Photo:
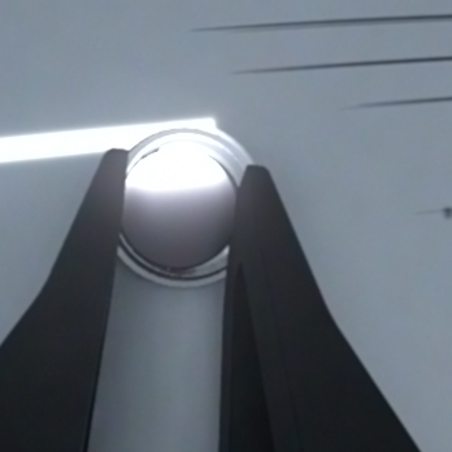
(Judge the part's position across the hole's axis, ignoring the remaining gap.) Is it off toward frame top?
No
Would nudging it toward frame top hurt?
No
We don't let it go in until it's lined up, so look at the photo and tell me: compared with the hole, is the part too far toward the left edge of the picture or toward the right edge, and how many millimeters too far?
Toward the left edge, 2.1 mm
